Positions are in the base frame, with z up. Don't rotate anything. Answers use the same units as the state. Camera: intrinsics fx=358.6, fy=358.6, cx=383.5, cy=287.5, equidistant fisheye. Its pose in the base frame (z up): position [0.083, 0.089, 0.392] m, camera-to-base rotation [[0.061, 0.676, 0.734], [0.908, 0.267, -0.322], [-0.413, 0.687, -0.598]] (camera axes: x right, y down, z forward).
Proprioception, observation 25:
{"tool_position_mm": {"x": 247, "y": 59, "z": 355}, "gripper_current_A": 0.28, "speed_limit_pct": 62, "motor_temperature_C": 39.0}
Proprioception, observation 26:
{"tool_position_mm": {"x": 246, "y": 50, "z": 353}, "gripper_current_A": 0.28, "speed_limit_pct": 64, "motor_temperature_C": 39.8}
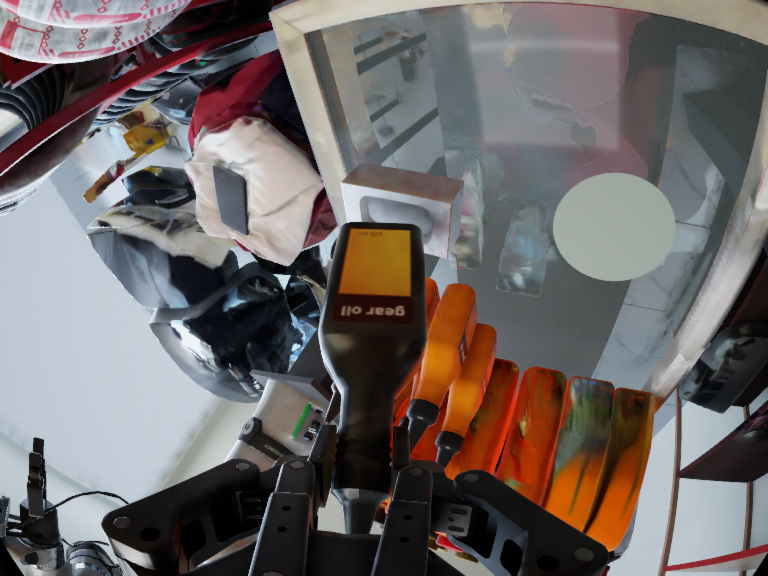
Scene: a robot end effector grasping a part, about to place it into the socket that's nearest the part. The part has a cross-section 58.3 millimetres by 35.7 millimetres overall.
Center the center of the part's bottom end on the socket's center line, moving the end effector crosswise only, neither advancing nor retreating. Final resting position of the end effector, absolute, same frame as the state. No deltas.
{"x": 245, "y": 50, "z": 353}
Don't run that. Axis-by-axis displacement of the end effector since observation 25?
{"x": -1, "y": -9, "z": -2}
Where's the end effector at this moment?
{"x": 246, "y": 50, "z": 353}
